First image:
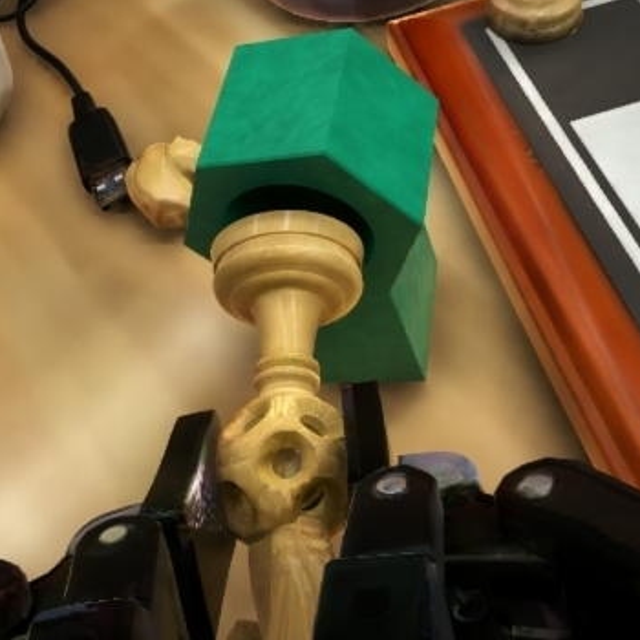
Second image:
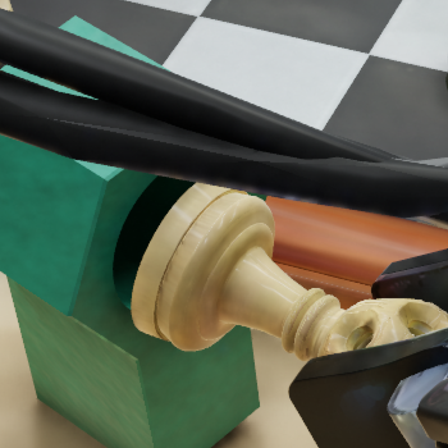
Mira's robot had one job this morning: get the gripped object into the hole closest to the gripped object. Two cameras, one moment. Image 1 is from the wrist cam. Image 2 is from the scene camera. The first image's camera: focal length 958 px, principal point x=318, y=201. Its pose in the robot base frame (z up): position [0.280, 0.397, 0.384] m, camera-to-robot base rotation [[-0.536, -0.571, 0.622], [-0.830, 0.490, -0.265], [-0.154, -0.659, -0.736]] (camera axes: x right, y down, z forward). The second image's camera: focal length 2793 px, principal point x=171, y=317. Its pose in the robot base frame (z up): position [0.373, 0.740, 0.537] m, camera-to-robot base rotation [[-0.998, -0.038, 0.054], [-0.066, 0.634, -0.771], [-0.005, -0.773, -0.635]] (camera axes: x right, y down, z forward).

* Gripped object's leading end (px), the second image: x=183, y=253
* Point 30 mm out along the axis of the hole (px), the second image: x=300, y=310
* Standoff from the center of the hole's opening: 3 mm
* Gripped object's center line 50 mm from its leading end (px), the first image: x=291, y=498
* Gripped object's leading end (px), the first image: x=287, y=254
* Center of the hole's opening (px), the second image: x=177, y=233
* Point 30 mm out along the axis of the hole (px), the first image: x=269, y=363

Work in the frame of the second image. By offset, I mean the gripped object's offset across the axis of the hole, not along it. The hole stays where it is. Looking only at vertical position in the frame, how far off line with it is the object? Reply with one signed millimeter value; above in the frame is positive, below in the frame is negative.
-3 mm

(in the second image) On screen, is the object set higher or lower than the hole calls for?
lower
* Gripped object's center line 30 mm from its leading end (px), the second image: x=324, y=331
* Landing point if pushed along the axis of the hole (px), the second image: x=170, y=245
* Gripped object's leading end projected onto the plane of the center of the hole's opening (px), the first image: x=290, y=241

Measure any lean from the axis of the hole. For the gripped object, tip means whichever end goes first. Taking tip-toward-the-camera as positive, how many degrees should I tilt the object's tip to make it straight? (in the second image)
-12 degrees

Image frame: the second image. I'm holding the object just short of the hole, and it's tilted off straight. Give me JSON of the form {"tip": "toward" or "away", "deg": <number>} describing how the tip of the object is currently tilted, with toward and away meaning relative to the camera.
{"tip": "toward", "deg": 12}
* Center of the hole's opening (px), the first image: x=297, y=236
